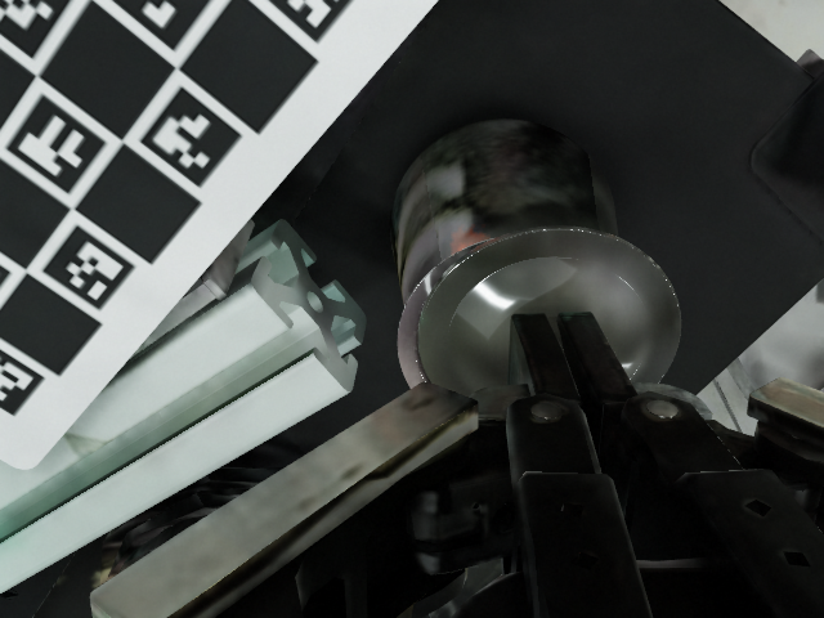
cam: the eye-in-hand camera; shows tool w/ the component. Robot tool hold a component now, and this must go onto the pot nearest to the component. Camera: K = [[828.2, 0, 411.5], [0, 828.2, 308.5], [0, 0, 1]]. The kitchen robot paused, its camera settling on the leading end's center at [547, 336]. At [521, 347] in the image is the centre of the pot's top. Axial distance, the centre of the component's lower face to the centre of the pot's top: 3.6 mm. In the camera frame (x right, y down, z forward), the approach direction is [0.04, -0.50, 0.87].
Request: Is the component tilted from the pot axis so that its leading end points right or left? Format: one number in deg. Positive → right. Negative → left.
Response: 1

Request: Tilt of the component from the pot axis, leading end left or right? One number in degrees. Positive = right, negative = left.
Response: 1

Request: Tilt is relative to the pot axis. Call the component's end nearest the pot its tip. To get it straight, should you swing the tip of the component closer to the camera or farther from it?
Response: farther

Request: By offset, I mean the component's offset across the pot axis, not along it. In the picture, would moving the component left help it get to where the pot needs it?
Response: Yes

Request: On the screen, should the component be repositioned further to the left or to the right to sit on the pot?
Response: It should be repositioned further to the left.

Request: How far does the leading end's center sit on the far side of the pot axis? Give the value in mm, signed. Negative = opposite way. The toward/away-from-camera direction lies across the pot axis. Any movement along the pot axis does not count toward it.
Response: -4

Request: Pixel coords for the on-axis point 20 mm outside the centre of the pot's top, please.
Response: [529, 400]

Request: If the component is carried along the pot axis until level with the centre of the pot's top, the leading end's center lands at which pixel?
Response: [545, 328]
